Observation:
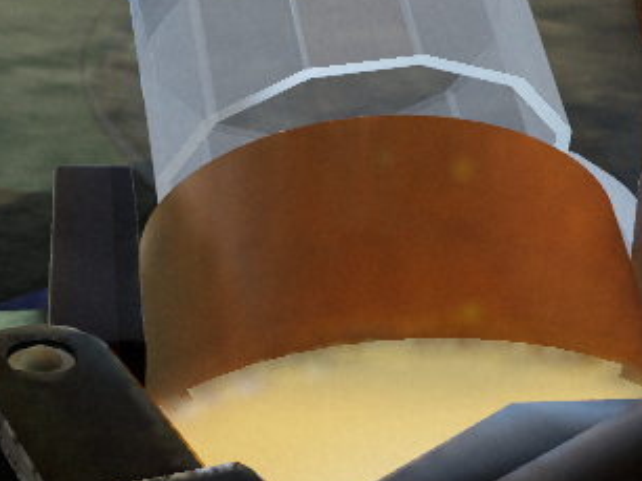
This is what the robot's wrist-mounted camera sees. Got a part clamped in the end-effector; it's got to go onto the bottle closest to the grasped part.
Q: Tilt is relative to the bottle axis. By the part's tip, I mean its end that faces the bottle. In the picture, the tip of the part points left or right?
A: right

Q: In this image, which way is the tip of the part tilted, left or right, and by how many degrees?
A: Right, 5 degrees
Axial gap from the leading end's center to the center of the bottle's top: 6 mm

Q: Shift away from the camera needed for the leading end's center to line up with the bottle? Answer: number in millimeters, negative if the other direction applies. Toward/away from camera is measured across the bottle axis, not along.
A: -2

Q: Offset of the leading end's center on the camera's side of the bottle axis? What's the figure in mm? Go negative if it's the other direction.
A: -2
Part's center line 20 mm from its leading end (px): (398, 445)
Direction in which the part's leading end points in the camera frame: [0.03, -0.76, 0.66]
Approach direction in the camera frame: [-0.05, -0.74, 0.67]
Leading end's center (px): (373, 249)
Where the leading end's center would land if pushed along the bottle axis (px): (361, 195)
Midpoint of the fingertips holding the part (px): (371, 251)
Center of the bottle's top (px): (362, 185)
